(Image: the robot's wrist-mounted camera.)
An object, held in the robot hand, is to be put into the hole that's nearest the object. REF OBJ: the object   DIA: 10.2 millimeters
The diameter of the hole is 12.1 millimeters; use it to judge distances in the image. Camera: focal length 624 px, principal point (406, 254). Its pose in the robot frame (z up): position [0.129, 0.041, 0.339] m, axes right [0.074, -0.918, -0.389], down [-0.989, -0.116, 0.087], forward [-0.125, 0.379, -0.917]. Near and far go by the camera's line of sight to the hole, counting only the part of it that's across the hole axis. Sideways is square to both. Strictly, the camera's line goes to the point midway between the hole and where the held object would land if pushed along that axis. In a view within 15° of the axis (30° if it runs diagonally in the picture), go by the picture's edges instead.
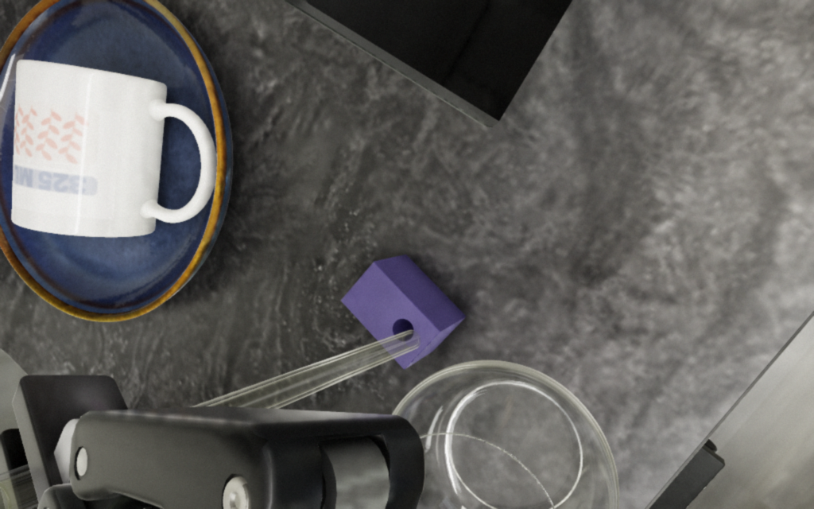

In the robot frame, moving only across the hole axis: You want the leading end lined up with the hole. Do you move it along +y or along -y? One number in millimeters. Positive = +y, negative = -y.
+9
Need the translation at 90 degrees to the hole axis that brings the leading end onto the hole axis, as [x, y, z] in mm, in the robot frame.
[1.8, 8.6, 0.0]
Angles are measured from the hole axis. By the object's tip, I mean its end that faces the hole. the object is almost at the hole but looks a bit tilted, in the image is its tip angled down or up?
its tip is angled down.
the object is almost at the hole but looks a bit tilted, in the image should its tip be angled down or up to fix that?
its tip should be angled up.
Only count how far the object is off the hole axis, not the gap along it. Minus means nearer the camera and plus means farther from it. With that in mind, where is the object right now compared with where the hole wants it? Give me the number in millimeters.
-6 mm
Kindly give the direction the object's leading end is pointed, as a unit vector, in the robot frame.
[-0.05, -0.02, -1.00]
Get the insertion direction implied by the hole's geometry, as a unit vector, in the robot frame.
[0.00, 0.00, -1.00]
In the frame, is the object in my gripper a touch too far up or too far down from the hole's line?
down
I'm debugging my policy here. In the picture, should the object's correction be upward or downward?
Upward
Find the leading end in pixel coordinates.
(411, 339)
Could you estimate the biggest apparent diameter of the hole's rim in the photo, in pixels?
23 px
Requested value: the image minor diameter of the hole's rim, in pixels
21 px
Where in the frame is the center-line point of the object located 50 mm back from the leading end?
(365, 357)
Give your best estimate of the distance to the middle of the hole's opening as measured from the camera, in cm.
32.9 cm
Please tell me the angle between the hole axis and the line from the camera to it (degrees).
26 deg
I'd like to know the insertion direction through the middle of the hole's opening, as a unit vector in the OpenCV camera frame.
[0.39, -0.09, 0.92]
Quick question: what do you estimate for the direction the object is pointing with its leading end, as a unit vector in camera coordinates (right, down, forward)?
[0.40, -0.03, 0.92]
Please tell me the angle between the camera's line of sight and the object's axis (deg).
25 deg
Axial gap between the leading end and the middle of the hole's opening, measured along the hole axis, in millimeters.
9 mm
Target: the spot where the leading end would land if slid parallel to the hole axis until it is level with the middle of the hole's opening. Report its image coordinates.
(418, 336)
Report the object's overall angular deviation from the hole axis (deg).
3 deg
